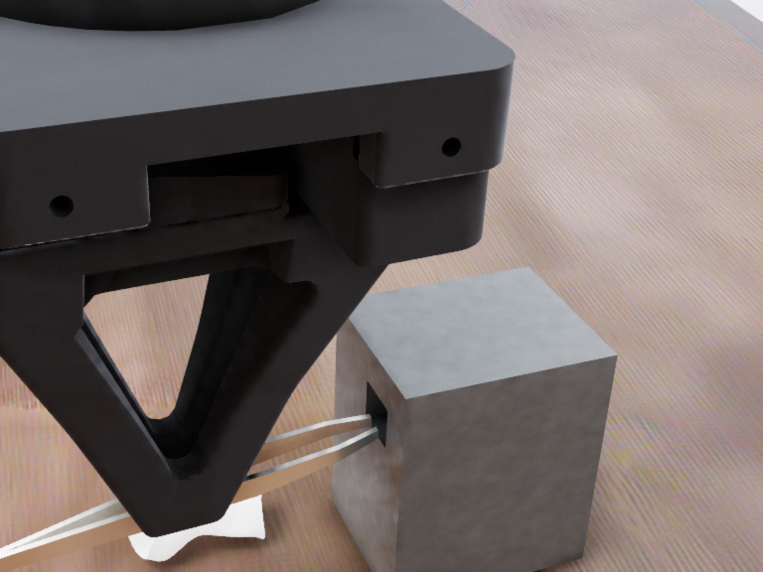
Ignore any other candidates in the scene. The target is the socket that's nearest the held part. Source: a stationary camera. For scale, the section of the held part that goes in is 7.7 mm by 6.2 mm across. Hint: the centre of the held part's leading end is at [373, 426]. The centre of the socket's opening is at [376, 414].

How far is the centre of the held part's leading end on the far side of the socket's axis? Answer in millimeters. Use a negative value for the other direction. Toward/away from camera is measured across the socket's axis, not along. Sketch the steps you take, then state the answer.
Leading end at [373, 426], socket at [376, 414]
Gap along the axis ≈ 1.4 mm
Pushed straight in, it lands at [380, 424]
Its miss has a component of 2.0 px nearer to the camera
Scale that way ≈ 1.68 px/mm
Offset = 2.0 / 1.68 = 1.2 mm
So: -1.2

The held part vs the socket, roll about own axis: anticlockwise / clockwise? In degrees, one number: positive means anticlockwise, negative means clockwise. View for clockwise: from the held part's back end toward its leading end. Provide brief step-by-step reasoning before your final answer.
Across its leading end, its midline runs from [369, 417] to [378, 435]
Matched to the socket, that would run from [369, 419] to [378, 433]
So it's rolled about 15° clockwise
So: -15

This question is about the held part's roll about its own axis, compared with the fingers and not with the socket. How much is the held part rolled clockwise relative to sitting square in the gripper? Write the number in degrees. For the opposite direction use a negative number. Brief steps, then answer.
Across its leading end, its midline runs from [369, 417] to [378, 435]
Square in the fingers, that would run from [369, 418] to [378, 433]
So it's rolled about 13° clockwise
So: 13

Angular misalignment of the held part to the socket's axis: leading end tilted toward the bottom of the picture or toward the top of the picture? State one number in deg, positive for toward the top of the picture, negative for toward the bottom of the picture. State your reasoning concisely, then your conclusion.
Leading end at [373, 426]
50 mm back along its center line: [120, 518]
If it were straight, that would be at [113, 482]
The difference has a component of 37.3 px toward the bottom of the picture
At about 5.62 px/mm, that's 37.3 / 5.62 = 6.6 mm
Its back end leans asin(6.6 / 50) = 8° that way, so its leading end points toward the top of the picture
So: 8

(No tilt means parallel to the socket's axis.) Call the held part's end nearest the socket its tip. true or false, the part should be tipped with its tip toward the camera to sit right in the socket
false

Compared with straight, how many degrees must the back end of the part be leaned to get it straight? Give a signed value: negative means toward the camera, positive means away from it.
-6°

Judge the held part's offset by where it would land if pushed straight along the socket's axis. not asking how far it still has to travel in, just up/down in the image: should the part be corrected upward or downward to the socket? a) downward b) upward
b

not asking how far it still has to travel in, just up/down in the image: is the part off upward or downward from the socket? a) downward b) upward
a

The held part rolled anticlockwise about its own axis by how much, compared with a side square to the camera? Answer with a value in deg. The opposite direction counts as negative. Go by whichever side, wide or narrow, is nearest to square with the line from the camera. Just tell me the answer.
34
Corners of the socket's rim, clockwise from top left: [367, 380], [387, 410], [385, 448], [365, 417]
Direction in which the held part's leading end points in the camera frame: [0.91, -0.30, 0.27]
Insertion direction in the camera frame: [0.92, -0.16, 0.35]
